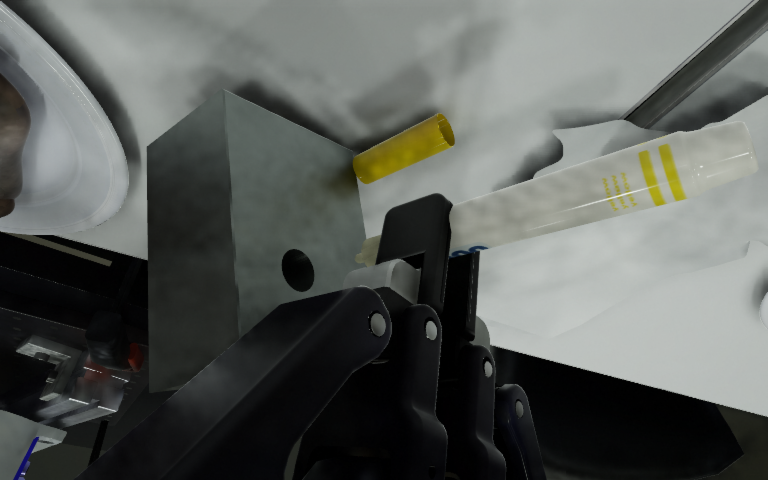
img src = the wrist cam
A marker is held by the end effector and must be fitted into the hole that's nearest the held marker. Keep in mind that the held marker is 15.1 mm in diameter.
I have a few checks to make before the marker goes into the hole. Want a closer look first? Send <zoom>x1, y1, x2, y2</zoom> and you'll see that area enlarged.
<zoom>170, 120, 440, 390</zoom>
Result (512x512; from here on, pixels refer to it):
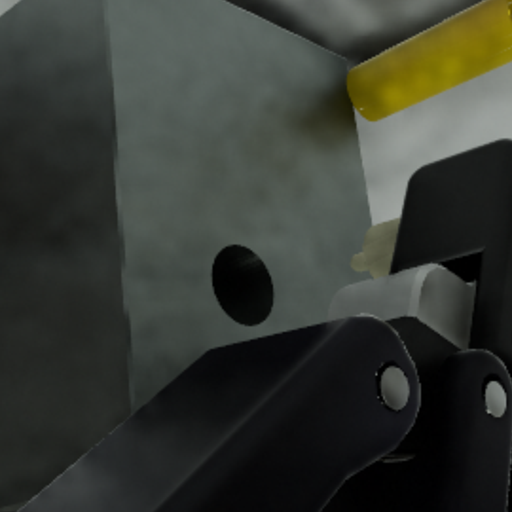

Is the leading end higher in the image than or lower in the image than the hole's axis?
lower

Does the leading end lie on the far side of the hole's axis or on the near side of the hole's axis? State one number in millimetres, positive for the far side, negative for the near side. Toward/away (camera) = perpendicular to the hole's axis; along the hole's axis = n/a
8.9

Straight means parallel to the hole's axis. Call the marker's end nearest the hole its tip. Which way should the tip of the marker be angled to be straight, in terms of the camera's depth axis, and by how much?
Toward the camera, 5°

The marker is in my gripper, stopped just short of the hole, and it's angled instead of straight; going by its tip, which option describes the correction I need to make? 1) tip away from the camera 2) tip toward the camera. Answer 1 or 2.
2

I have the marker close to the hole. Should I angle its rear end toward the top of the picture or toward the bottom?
Top
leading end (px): [352, 264]
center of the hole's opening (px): [243, 284]
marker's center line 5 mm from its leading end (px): [372, 258]
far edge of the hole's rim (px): [270, 275]
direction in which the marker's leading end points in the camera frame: [-0.77, 0.24, 0.59]
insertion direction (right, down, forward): [-0.80, 0.30, 0.52]
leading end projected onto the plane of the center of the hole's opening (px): [279, 291]
